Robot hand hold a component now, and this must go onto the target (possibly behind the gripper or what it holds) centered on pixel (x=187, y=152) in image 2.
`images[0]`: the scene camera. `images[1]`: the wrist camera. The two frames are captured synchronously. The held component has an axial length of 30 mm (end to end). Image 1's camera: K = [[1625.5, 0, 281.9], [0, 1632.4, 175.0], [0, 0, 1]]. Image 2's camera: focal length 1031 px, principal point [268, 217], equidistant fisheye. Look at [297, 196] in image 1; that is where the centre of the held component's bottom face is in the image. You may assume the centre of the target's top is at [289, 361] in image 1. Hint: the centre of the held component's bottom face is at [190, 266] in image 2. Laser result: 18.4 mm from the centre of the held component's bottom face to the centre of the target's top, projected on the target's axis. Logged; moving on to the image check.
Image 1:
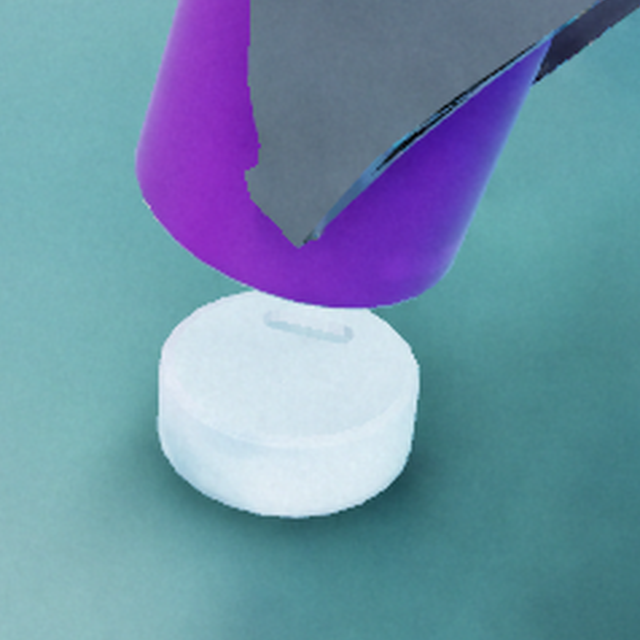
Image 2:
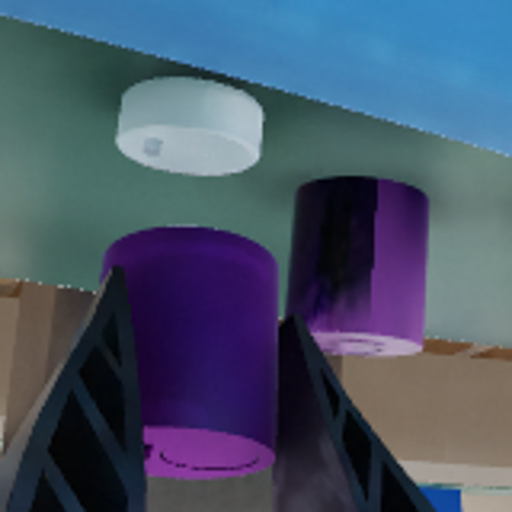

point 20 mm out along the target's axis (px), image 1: [305, 165]
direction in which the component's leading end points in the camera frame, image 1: [-0.28, 0.78, 0.56]
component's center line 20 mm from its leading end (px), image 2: [183, 389]
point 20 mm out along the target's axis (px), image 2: [173, 274]
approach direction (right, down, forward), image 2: [0.08, -0.96, 0.27]
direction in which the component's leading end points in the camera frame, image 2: [0.02, -0.88, 0.48]
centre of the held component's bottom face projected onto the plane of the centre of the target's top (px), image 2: [202, 154]
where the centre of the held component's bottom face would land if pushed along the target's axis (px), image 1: [283, 377]
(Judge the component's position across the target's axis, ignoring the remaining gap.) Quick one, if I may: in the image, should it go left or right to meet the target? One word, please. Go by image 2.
left
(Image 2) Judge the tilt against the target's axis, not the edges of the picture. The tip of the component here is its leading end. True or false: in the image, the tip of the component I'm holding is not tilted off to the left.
False
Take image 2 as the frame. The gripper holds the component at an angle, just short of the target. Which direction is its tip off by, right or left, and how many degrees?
Left, 2 degrees
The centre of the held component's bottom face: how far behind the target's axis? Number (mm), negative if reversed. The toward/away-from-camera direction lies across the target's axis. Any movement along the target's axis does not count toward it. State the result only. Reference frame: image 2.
0
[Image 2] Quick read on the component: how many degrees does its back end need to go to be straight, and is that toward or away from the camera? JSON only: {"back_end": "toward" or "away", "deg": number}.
{"back_end": "away", "deg": 13}
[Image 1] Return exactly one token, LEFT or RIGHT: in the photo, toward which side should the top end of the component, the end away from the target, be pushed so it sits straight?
LEFT
